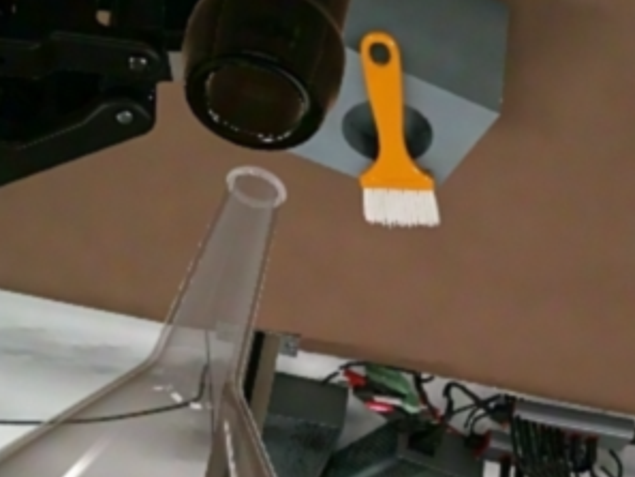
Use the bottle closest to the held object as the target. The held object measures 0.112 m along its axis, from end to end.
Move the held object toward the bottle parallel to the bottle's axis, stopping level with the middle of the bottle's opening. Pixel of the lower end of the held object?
[268, 138]
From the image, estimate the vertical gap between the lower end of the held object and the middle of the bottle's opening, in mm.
12 mm
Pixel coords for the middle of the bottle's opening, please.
[253, 104]
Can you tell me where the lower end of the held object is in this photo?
[257, 184]
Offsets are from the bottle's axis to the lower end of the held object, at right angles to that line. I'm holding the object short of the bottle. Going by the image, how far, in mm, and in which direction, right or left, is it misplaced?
5 mm, right
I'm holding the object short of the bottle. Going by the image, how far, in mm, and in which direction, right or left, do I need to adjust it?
5 mm, left
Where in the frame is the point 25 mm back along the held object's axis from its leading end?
[223, 285]
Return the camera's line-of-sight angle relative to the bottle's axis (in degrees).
49 deg
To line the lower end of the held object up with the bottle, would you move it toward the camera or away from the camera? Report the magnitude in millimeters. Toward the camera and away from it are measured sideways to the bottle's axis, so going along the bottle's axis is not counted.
Toward, 9 mm
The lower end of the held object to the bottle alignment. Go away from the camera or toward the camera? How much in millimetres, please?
Toward, 9 mm
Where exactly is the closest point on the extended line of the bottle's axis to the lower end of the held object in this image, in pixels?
[241, 151]
